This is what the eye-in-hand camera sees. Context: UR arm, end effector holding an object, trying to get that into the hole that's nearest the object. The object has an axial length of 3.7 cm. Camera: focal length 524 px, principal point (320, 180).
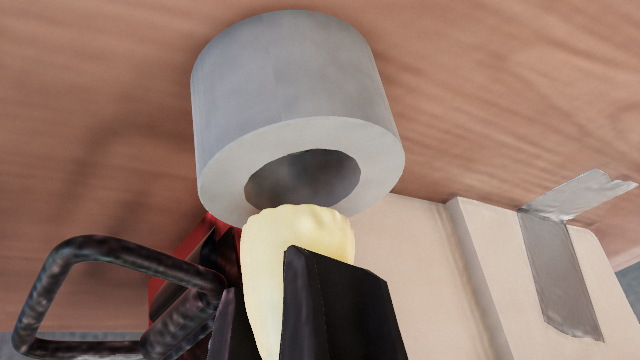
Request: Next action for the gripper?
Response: Swing the object's rear end 11 degrees right, pivoting on its leading end. Move the object 3.6 mm right and 8.8 mm to the near side. Then slide it straight in.
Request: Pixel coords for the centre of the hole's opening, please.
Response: (304, 184)
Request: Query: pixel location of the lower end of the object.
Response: (299, 229)
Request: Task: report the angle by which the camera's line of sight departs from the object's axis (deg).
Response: 63 degrees
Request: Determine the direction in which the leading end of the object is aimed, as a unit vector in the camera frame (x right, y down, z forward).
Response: [0.01, -0.84, 0.54]
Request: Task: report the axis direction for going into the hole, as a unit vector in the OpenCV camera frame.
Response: [-0.18, -0.84, 0.52]
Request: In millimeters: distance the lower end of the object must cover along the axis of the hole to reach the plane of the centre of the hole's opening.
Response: 8.8 mm
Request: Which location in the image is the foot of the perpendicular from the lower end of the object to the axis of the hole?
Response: (309, 212)
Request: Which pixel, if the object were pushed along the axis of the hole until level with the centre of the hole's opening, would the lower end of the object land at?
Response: (294, 202)
